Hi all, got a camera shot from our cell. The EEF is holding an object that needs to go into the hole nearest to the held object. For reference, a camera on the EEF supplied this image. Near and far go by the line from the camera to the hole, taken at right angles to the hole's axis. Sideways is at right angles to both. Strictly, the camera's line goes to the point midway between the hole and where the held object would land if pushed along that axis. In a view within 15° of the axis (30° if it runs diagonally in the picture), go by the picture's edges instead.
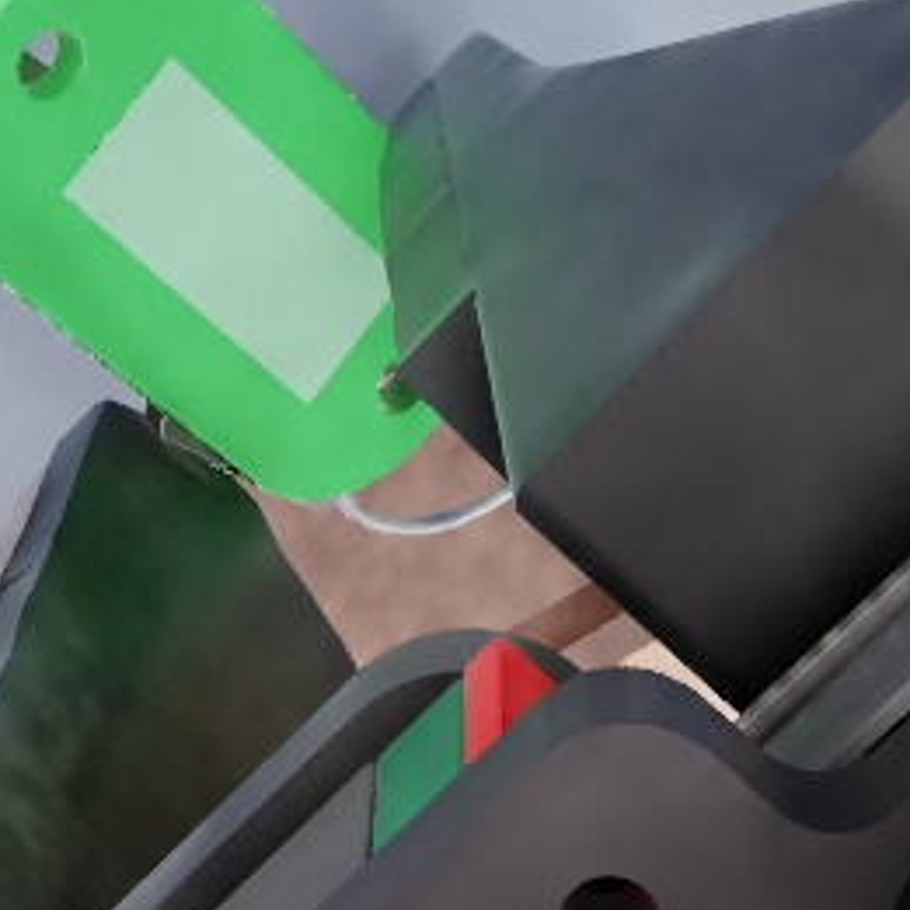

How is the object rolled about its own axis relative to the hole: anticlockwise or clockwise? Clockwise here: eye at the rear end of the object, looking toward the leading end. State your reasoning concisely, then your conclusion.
Across its leading end, its midline runs from x=466, y=533 to x=572, y=444
Matched to the hole, that would run from x=461, y=524 to x=577, y=453
So it's rolled about 10° anticlockwise
Final answer: Anticlockwise
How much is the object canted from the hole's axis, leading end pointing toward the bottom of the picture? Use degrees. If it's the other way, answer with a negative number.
-1
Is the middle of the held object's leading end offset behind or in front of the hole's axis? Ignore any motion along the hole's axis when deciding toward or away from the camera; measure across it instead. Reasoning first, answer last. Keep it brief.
Leading end at x=519, y=489, hole at x=505, y=658
Gap along the axis ≈ 14.3 mm
Pushed straight in, it lands at x=611, y=573
Its miss has a component of 28.2 px toward the viewer
Scale that way ≈ 11.28 px/mm
Offset = 28.2 / 11.28 = 2.5 mm
Final answer: In front
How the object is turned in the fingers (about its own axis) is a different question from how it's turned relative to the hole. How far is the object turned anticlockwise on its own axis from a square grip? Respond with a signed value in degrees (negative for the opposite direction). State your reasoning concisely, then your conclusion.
Across its leading end, its midline runs from x=466, y=533 to x=572, y=444
Square in the fingers, that would run from x=466, y=533 to x=572, y=445
So it's rolled about 0°
Final answer: 0
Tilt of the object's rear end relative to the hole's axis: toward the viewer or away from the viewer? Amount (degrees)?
1° away
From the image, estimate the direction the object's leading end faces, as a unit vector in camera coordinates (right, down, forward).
[0.54, 0.54, 0.65]
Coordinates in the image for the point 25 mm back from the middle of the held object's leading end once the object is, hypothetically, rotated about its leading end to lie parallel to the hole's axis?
x=332, y=319
